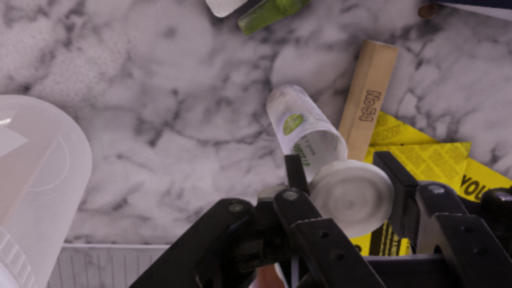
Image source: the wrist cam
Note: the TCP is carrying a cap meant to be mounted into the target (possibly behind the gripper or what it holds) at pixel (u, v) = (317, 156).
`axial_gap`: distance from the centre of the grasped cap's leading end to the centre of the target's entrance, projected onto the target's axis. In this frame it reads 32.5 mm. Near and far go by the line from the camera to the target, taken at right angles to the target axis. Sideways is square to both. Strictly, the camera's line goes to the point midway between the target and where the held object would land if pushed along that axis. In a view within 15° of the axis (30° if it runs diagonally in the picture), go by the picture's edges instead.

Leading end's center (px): [343, 188]
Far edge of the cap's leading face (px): [357, 211]
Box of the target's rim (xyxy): [289, 129, 345, 181]
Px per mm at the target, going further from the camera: 1.8
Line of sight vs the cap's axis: 36 degrees
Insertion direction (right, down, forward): [-0.11, -0.41, 0.91]
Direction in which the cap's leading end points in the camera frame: [-0.01, -0.45, 0.89]
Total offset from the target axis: 2 mm
